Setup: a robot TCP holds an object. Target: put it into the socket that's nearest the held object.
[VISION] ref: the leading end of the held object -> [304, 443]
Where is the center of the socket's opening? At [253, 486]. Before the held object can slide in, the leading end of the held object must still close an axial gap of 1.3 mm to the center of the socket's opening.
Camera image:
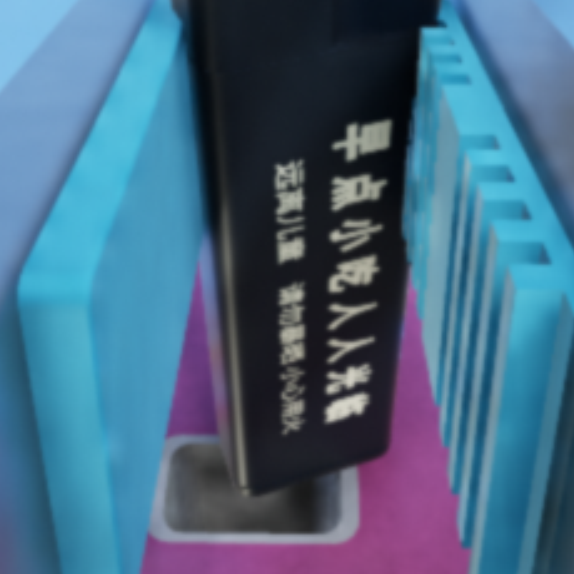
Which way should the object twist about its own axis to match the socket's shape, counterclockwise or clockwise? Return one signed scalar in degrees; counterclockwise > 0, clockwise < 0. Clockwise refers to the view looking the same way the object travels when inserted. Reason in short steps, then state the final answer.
Across its leading end, its midline runs from [226, 467] to [379, 420]
Matched to the socket, that would run from [223, 442] to [385, 444]
So it's rolled about 20° counterclockwise
Final answer: -20
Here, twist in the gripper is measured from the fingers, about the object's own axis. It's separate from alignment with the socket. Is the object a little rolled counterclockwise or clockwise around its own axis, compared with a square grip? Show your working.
Across its leading end, its midline runs from [226, 467] to [379, 420]
Square in the fingers, that would run from [223, 443] to [385, 443]
So it's rolled about 19° counterclockwise
Final answer: Counterclockwise
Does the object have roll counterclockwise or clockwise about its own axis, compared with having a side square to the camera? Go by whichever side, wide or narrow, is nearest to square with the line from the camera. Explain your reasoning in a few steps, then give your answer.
Across its leading end, its midline runs from [226, 467] to [379, 420]
Square to the camera, that would run from [223, 443] to [385, 443]
So it's rolled about 19° counterclockwise
Final answer: Counterclockwise
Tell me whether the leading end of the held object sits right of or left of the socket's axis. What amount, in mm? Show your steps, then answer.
Leading end at [304, 443], socket at [253, 486]
Gap along the axis ≈ 1.3 mm
Pushed straight in, it lands at [304, 449]
Its miss has a component of 51.7 px right
Scale that way ≈ 8.12 px/mm
Offset = 51.7 / 8.12 = 6.4 mm
Final answer: 6.4 mm right
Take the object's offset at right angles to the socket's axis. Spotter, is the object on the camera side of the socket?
No
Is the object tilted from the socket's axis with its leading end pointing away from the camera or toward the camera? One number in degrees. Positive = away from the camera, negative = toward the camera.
1
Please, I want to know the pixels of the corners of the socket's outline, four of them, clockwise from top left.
[171, 442], [340, 444], [342, 534], [160, 532]
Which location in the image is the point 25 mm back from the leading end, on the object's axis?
[304, 314]
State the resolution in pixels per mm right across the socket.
8.3
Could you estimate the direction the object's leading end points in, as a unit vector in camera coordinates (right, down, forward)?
[0.01, 0.73, 0.68]
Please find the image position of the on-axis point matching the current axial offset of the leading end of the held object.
[253, 481]
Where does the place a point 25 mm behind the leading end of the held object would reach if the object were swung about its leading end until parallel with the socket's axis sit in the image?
[304, 311]
